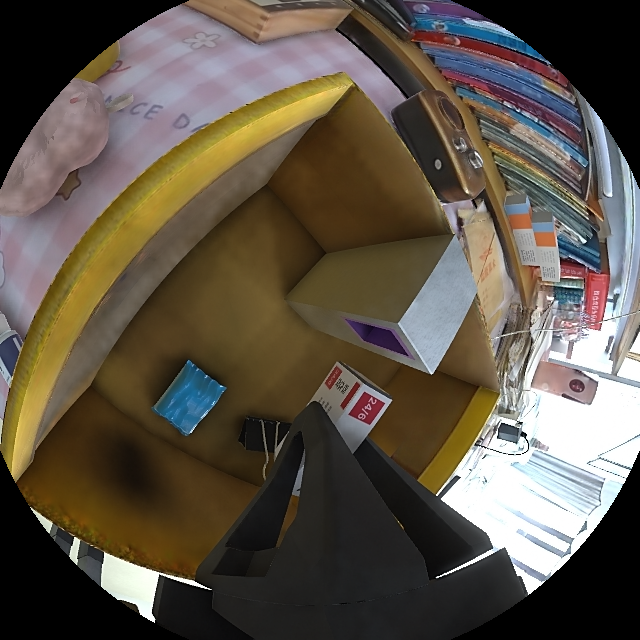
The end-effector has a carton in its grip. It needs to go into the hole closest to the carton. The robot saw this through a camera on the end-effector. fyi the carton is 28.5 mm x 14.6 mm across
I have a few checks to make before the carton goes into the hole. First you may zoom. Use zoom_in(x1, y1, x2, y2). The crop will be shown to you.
zoom_in(230, 250, 510, 530)
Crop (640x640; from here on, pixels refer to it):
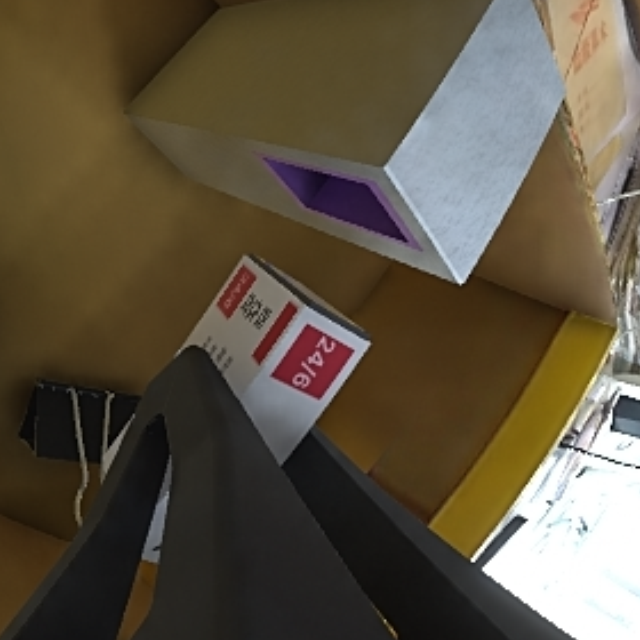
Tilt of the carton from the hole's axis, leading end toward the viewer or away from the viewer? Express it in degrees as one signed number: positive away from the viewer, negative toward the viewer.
-10
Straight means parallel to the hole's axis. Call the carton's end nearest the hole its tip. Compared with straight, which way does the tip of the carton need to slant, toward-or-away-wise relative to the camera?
Away from the camera
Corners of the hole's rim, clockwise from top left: (262, 157), (367, 184), (410, 244), (306, 207)
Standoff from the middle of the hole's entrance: 1.74 cm
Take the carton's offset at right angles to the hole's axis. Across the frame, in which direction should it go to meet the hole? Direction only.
left
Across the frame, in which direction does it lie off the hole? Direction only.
right
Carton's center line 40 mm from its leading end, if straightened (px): (159, 465)
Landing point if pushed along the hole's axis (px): (362, 213)
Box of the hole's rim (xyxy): [262, 157, 410, 244]
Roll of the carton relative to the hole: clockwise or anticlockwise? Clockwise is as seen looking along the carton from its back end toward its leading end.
Anticlockwise
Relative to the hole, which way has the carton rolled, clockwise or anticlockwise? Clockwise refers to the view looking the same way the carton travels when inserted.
Anticlockwise
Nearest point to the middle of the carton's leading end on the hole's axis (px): (275, 270)
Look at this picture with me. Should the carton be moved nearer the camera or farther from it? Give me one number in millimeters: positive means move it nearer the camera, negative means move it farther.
-3.6 mm
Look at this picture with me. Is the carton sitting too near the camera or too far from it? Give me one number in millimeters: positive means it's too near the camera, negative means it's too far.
+3.6 mm
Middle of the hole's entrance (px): (331, 197)
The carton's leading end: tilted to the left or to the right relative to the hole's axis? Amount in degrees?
Left, 4°
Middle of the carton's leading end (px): (305, 290)
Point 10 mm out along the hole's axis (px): (300, 239)
